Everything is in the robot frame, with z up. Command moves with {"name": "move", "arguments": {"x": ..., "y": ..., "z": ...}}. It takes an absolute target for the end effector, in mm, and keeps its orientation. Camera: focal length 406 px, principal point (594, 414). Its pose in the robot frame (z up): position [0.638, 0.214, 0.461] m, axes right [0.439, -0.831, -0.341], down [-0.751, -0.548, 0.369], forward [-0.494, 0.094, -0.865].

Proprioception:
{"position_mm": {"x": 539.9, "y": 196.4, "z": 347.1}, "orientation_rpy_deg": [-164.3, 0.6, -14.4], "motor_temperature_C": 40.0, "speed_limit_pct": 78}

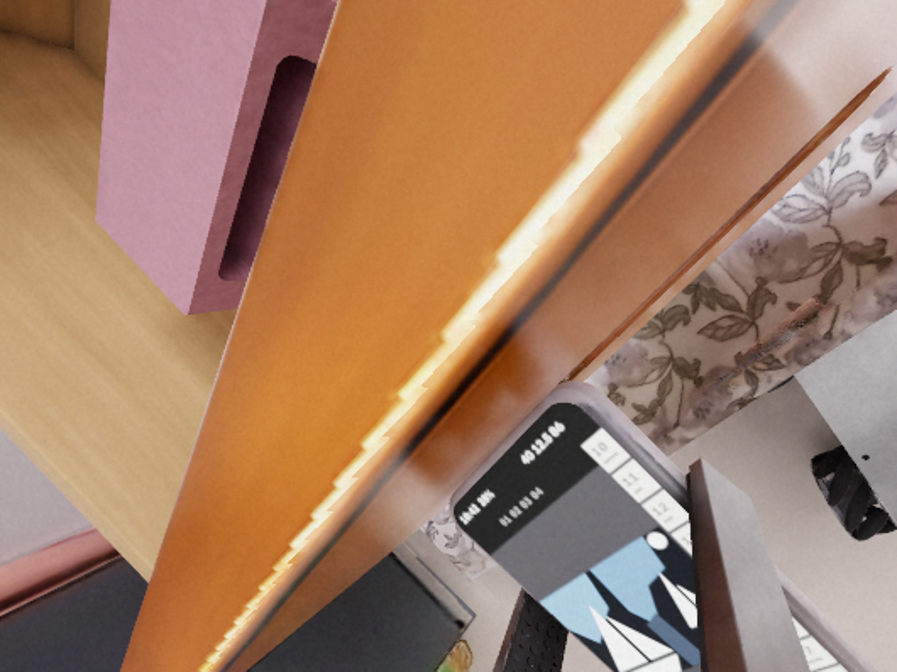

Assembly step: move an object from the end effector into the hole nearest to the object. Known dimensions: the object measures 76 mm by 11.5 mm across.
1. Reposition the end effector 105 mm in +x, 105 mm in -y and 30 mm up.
{"name": "move", "arguments": {"x": 644.9, "y": 91.4, "z": 377.1}}
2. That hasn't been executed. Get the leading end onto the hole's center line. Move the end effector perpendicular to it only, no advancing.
{"name": "move", "arguments": {"x": 541.7, "y": 195.8, "z": 348.6}}
